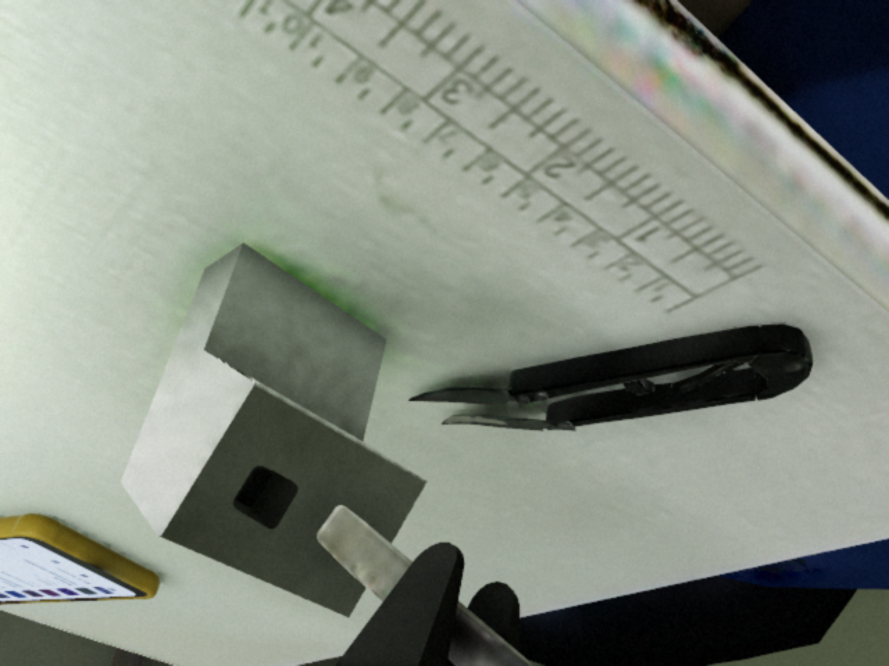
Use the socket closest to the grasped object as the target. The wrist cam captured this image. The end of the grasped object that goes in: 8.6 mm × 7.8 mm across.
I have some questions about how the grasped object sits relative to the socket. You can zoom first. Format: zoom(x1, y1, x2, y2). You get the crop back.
zoom(160, 420, 400, 660)
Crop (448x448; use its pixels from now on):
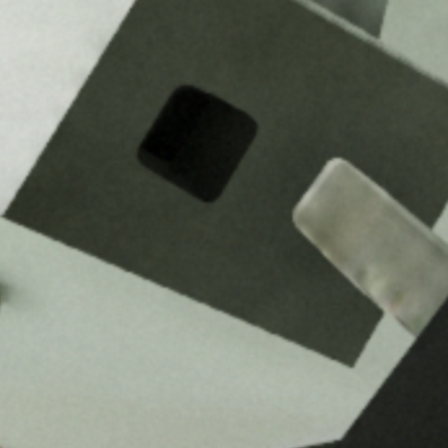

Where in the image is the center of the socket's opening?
(197, 143)

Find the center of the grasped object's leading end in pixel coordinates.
(319, 191)

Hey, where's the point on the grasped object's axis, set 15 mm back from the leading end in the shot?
(388, 251)

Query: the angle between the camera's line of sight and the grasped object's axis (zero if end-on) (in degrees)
32

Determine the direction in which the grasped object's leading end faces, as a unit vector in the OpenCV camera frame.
[-0.51, -0.17, 0.85]

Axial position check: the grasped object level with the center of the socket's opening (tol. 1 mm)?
No

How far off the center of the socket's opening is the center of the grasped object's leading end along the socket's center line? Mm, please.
15 mm

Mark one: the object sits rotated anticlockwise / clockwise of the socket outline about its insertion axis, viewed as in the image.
clockwise

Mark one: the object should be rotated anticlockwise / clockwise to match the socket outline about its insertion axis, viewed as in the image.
anticlockwise

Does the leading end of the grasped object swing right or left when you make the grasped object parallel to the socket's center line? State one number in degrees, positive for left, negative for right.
+1

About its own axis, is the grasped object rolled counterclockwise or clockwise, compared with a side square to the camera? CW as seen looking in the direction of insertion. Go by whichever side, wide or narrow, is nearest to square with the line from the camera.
Counterclockwise

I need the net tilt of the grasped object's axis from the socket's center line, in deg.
1
